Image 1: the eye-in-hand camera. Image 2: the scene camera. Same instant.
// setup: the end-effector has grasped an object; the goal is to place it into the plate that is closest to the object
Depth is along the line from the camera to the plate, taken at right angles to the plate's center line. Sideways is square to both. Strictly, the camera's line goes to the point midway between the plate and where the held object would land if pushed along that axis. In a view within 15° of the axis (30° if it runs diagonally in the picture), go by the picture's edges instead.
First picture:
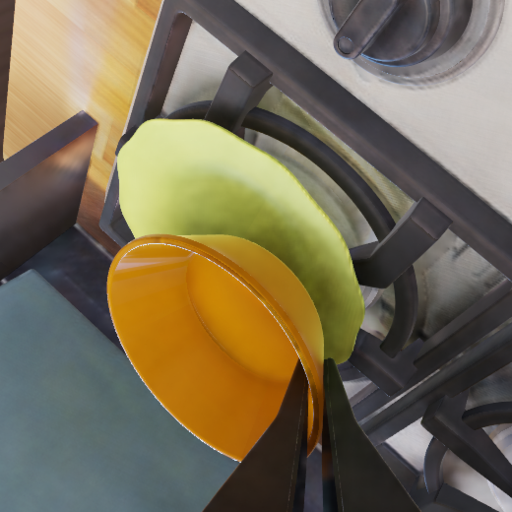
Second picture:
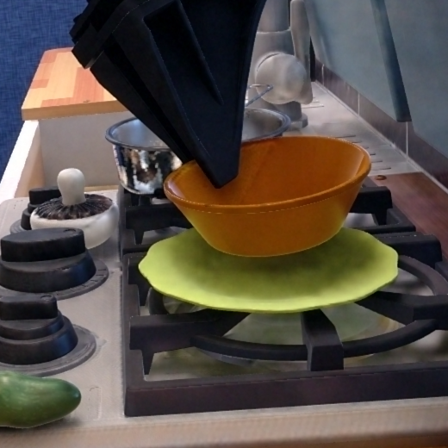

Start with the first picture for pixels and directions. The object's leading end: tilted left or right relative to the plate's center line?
right

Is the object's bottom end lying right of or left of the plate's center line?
right

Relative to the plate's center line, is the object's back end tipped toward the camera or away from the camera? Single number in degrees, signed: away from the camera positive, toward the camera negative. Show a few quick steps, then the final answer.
If it were straight, the object would be seen about 57° from end-on
It's seen about 53° from end-on
Its back end leans 57 - 53 = 4° toward the camera, so its leading end points away from the camera
Answer: -4

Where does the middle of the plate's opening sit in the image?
[225, 256]

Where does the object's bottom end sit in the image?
[254, 307]

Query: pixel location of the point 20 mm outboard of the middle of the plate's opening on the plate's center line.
[186, 293]

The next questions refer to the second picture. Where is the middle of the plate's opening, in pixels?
[277, 262]

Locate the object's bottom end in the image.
[273, 231]

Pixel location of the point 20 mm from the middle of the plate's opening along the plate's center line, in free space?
[274, 212]

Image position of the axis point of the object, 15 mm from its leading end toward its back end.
[268, 196]

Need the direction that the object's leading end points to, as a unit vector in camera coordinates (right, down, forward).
[0.18, 0.95, 0.26]

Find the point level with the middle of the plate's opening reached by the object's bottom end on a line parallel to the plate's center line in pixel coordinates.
[274, 246]

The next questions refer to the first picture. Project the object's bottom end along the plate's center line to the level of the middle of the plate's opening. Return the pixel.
[265, 295]

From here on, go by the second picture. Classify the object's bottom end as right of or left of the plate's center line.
left
